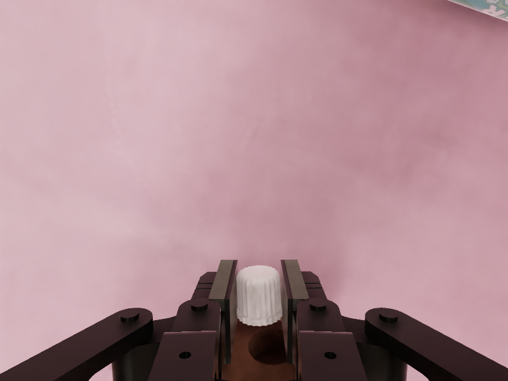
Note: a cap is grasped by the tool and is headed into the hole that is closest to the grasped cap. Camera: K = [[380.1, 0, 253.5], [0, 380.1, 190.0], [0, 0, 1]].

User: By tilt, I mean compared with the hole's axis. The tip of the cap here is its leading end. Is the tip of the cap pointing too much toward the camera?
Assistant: Yes
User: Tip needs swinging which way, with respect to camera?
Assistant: Away from the camera.
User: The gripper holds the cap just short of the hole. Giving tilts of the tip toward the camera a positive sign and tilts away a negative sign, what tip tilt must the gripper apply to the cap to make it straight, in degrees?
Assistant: -10°
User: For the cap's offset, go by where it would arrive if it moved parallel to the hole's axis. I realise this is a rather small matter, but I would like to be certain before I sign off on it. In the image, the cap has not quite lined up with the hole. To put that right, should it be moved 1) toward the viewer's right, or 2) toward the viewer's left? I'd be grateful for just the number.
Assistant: 1
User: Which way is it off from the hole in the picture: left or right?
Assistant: Left
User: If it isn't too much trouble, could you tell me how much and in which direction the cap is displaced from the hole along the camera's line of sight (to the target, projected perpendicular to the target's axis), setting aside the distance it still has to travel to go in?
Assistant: 7 mm away from the camera
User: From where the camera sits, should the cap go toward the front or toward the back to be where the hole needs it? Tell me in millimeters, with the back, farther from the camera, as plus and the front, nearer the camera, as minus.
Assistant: -7 mm
